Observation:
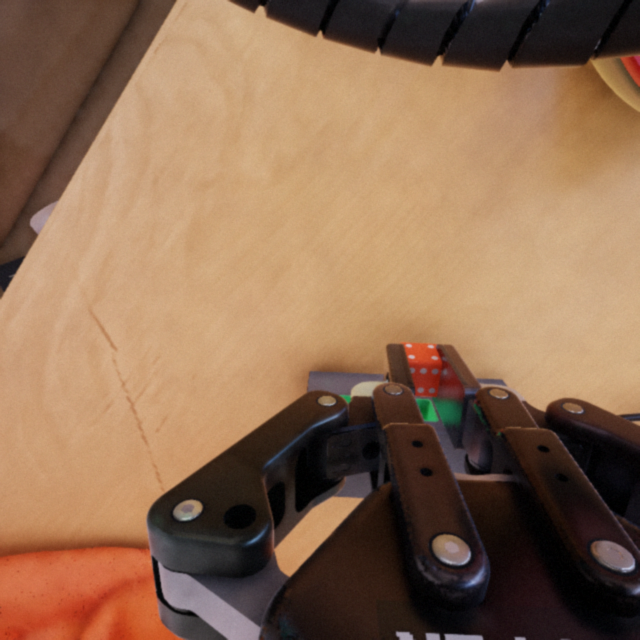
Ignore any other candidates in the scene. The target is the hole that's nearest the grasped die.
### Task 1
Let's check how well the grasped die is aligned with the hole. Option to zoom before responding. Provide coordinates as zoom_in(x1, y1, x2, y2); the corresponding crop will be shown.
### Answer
zoom_in(330, 320, 480, 470)
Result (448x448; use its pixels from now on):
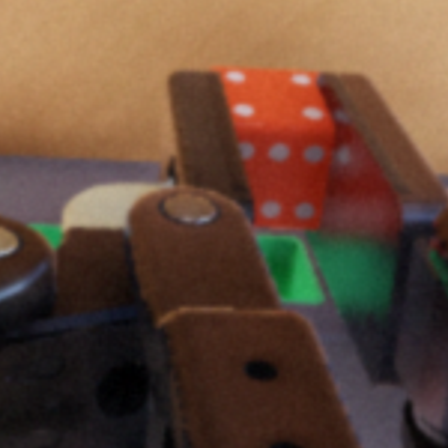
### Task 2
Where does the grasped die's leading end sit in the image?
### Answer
[258, 197]
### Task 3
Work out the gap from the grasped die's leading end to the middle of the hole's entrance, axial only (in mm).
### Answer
13 mm
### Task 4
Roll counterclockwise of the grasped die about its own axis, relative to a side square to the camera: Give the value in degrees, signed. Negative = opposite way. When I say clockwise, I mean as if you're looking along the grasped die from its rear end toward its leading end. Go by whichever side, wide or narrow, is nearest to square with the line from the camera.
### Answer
12
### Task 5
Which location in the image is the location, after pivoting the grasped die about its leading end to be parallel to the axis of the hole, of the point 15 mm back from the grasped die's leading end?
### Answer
[271, 89]
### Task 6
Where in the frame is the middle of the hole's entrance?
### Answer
[248, 266]
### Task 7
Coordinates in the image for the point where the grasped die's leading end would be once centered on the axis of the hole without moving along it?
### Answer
[257, 181]
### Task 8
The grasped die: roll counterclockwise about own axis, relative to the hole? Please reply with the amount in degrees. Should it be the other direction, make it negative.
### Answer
-1
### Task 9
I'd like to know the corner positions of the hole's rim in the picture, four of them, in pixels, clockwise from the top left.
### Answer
[182, 234], [296, 239], [319, 300], [195, 294]
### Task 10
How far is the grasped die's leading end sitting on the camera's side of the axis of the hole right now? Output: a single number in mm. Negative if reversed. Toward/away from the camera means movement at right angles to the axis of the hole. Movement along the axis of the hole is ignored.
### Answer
5
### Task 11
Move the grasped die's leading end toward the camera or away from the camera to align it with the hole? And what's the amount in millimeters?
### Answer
away, 5 mm
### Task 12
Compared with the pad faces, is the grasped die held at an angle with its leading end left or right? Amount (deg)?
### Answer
0°
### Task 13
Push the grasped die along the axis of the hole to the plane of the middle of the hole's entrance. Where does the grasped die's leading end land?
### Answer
[249, 283]
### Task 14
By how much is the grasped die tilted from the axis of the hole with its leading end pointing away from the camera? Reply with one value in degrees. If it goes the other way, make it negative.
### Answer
7
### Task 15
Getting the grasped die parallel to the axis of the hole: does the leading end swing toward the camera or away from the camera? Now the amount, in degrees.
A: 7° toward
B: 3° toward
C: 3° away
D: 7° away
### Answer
A
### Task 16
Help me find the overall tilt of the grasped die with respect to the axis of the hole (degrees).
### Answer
7°
